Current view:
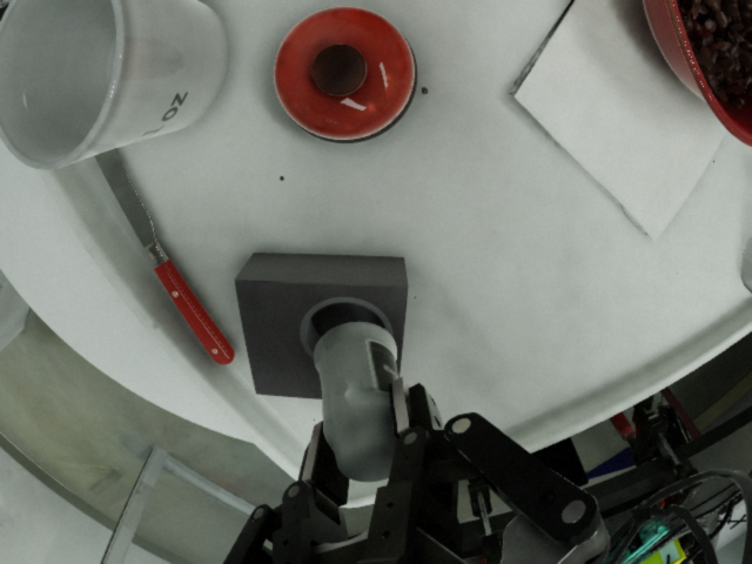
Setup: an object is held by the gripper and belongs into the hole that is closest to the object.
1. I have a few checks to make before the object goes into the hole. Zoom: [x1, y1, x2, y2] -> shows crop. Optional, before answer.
[200, 260, 500, 560]
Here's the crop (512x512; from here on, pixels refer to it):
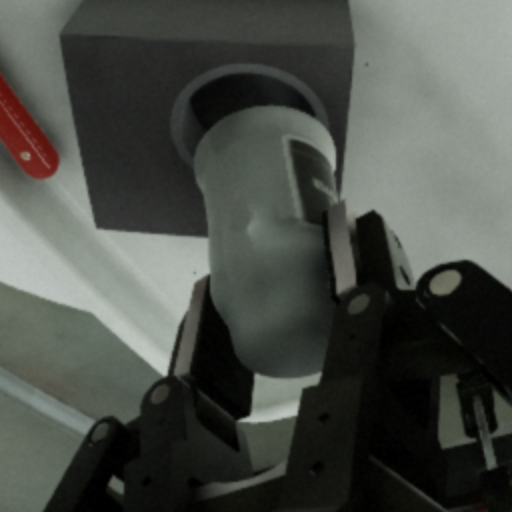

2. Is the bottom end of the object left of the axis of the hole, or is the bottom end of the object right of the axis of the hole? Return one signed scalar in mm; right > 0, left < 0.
5.8

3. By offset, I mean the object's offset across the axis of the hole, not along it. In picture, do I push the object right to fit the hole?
No

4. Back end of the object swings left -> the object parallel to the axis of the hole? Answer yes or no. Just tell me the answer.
Yes

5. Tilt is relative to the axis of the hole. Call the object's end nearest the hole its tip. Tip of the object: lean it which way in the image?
Right

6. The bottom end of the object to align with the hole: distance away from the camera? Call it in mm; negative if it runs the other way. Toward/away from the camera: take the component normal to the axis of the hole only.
-1.8

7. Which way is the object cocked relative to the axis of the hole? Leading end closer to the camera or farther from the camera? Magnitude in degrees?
Closer, 1.3°

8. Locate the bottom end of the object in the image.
(264, 160)

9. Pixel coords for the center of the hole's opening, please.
(249, 132)

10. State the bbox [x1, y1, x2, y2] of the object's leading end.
[194, 103, 334, 210]

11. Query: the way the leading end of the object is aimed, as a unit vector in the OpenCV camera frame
[-0.14, -0.50, 0.85]

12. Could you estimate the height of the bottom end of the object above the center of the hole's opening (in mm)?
11.4 mm

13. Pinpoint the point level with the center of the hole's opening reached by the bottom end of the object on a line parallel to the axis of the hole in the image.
(266, 138)

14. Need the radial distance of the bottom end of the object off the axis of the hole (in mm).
6.1 mm
